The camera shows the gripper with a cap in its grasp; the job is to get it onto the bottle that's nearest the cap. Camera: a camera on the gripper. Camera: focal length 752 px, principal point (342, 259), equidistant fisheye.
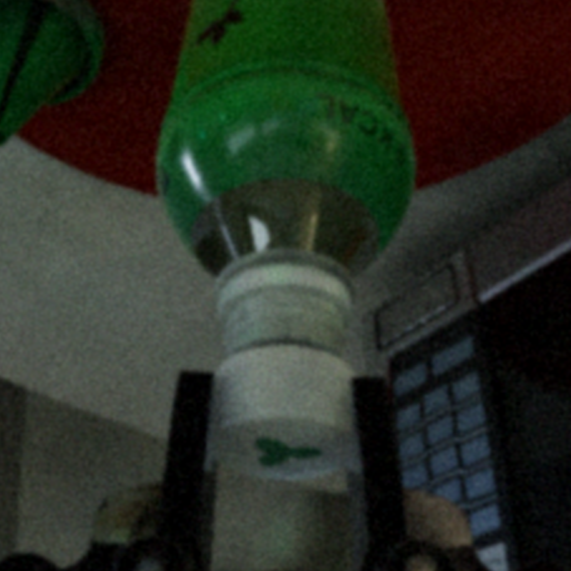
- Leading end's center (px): (284, 382)
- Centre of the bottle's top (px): (285, 366)
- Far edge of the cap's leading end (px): (284, 416)
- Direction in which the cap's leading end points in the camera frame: [-0.04, -0.77, 0.64]
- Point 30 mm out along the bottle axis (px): (287, 497)
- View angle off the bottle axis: 60°
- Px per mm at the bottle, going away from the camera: 2.3
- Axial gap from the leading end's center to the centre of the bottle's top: 5.6 mm
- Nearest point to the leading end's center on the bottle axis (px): (285, 389)
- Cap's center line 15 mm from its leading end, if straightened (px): (285, 448)
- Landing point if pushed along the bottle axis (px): (284, 359)
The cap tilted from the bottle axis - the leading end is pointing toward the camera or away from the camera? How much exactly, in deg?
Away, 2°
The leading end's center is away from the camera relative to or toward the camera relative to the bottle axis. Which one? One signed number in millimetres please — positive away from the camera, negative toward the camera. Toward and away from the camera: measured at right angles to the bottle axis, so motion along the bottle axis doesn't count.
-3.2
